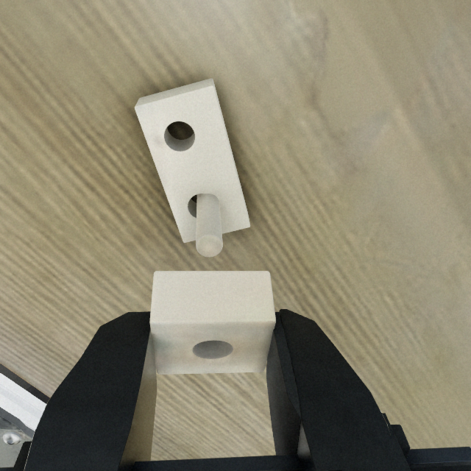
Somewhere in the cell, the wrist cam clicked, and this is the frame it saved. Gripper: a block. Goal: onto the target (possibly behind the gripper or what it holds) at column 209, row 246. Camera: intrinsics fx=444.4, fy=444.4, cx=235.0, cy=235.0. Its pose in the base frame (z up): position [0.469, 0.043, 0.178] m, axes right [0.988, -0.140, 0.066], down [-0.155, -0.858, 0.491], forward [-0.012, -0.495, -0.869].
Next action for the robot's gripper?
Tilt the block's rear end 20° closer to the camera, pivoting on its leading end. Move the block 0.08 cm farther from the camera. Then slide it straight on.

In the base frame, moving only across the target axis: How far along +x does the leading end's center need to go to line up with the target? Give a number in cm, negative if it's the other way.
-0.02

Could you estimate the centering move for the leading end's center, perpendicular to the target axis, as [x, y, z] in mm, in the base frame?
[-0.2, -0.8, 0.0]

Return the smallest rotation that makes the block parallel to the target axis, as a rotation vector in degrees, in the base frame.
[-20, 3, 0]

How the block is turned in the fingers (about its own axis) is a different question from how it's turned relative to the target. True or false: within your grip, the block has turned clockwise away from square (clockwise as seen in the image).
True

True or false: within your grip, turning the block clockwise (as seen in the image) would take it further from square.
True

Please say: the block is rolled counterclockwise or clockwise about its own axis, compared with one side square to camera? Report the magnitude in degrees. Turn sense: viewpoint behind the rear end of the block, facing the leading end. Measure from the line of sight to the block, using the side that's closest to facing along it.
2° clockwise
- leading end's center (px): (211,300)
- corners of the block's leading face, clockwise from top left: (152,269), (271,268), (259,325), (160,327)
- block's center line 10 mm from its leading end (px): (211,332)
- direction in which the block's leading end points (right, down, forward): [-0.05, -0.76, 0.65]
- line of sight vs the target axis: 31°
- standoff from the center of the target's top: 3.04 cm
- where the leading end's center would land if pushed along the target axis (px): (209,244)
